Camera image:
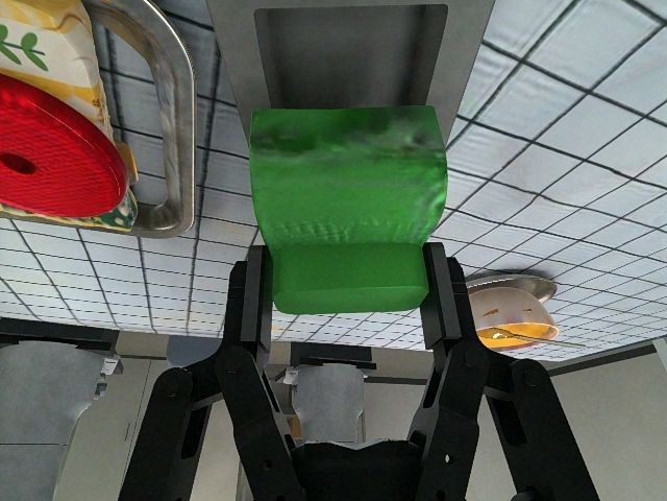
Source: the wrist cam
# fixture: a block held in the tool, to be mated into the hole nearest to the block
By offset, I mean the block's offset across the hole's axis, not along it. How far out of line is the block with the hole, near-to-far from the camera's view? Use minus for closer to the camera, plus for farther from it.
+16.9 mm

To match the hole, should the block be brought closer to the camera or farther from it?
Closer

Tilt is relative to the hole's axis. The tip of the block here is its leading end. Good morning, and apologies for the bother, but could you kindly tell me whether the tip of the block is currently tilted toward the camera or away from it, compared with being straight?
Toward

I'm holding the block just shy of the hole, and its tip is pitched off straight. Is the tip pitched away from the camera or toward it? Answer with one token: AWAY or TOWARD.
TOWARD

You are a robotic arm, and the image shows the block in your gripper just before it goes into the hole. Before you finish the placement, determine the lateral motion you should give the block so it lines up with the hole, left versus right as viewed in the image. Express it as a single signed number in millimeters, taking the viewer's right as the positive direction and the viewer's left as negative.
+4.9 mm

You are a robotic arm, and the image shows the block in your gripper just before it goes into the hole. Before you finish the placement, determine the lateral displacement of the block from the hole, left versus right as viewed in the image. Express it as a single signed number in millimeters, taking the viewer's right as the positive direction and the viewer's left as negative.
-4.9 mm

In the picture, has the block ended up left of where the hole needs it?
Yes
